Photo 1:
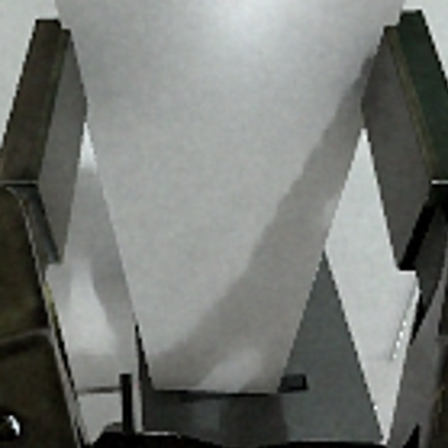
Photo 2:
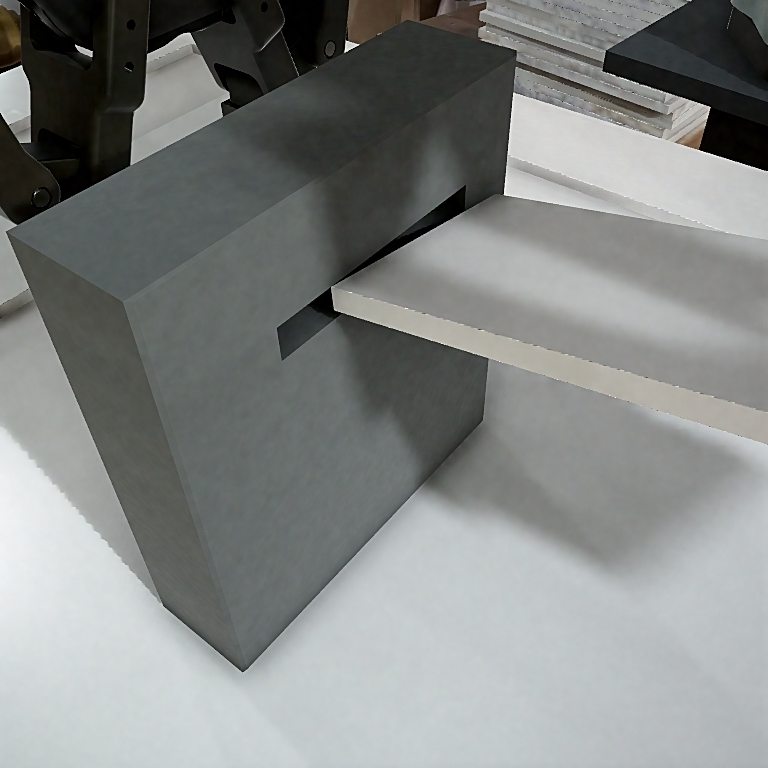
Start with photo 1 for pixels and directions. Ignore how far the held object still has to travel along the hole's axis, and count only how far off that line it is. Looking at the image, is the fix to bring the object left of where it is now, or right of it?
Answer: The fix is to bring it right.
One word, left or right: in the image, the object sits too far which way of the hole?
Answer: left
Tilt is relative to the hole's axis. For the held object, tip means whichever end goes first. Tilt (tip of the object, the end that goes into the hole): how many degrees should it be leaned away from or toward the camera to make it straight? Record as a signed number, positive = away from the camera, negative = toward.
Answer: -11°
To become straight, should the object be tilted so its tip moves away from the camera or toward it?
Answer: It should be tilted so its tip moves toward the camera.
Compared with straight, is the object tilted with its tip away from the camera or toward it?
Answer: It's tilted with its tip away from the camera.
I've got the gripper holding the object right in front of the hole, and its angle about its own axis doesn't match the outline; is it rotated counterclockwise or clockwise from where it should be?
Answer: It's rotated 8° clockwise from where it should be.
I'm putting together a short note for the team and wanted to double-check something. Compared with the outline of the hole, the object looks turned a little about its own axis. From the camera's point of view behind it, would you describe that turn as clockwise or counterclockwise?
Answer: Clockwise
